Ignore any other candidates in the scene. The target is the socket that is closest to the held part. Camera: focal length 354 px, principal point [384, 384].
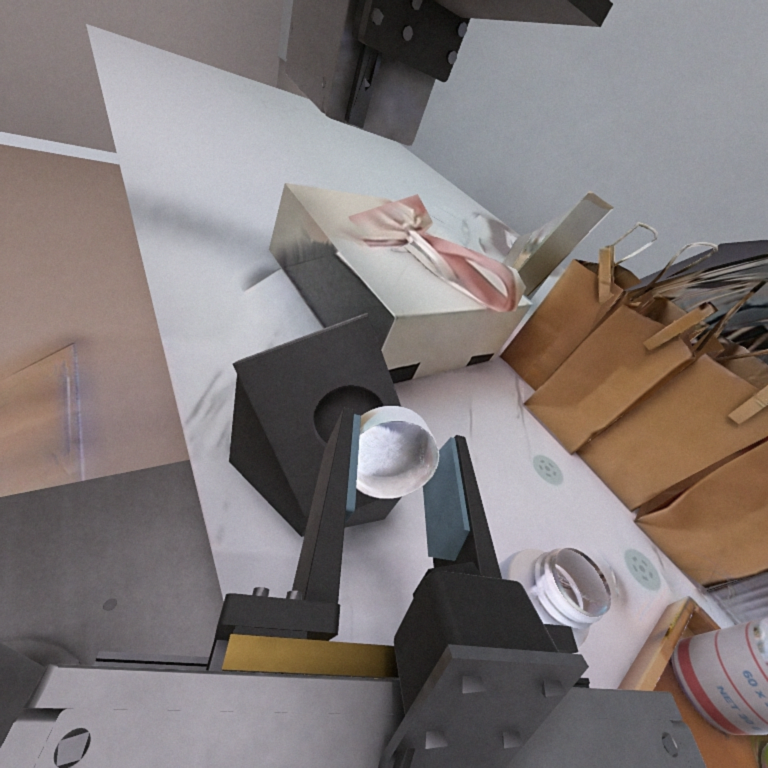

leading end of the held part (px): [388, 442]
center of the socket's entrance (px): [350, 421]
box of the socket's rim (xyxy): [312, 385, 387, 455]
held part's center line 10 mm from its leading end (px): [391, 456]
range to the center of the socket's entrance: 19.5 cm
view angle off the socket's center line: 19°
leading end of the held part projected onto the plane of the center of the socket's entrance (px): [376, 416]
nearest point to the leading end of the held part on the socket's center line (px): [355, 448]

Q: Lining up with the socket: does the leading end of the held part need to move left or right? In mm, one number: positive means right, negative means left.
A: -14.5

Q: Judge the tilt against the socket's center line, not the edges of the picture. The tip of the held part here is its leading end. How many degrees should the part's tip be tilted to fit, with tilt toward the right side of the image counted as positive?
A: -4°

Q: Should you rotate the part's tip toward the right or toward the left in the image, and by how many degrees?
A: Toward the left, 4°

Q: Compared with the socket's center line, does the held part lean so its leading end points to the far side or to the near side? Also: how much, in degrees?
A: near side, 12°

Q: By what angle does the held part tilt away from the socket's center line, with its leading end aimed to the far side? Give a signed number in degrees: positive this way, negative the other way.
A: -12
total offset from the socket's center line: 14.6 mm
